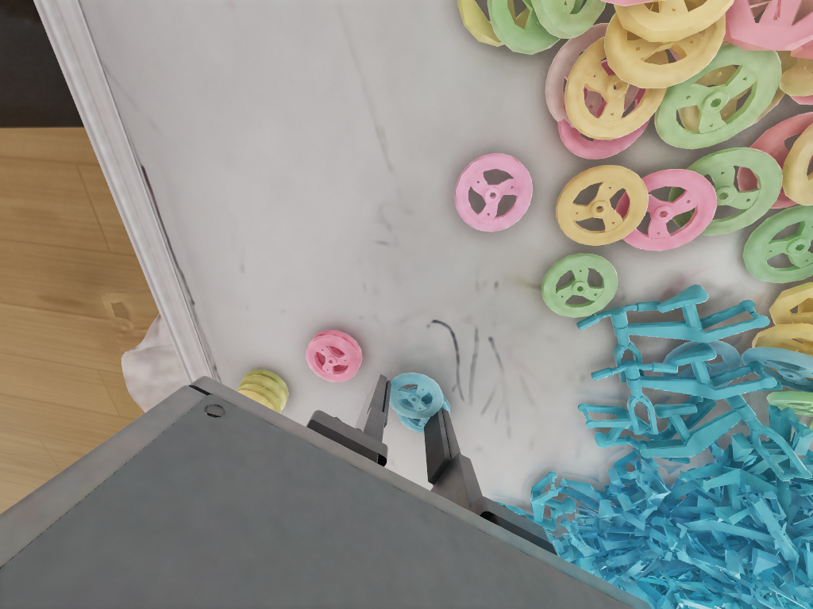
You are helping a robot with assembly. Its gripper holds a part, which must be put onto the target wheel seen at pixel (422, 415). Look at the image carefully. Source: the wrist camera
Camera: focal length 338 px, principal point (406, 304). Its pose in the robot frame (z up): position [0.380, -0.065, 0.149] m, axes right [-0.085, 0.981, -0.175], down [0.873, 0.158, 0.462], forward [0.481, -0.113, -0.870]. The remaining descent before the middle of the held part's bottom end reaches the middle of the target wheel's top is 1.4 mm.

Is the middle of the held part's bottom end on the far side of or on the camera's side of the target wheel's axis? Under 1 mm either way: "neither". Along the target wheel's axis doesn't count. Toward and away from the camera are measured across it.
Camera's side
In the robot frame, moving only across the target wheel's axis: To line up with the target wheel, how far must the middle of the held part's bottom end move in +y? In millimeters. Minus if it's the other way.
5.6
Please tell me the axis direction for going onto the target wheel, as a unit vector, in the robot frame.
[0.00, 0.00, -1.00]
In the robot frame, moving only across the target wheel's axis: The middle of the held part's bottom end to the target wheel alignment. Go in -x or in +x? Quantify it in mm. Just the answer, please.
+x, 17.0 mm
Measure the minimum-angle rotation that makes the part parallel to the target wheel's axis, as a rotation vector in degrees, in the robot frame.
[1, 0, 0]
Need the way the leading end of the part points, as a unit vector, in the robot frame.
[-0.01, -0.01, -1.00]
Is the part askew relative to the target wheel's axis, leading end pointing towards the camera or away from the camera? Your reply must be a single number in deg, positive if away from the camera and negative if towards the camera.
0
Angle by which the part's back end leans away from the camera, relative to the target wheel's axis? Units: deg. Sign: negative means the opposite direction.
0
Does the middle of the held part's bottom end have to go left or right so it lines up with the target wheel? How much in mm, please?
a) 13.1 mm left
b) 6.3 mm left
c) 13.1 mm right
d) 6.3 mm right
d
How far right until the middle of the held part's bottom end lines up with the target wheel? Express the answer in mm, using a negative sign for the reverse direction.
6.3
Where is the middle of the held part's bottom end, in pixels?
(415, 393)
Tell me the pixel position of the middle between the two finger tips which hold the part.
(407, 404)
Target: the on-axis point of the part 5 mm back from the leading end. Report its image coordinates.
(413, 399)
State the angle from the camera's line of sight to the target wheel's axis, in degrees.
46°
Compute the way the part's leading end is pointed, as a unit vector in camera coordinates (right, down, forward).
[0.17, -0.47, 0.87]
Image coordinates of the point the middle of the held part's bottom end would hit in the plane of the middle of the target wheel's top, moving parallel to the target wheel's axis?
(415, 391)
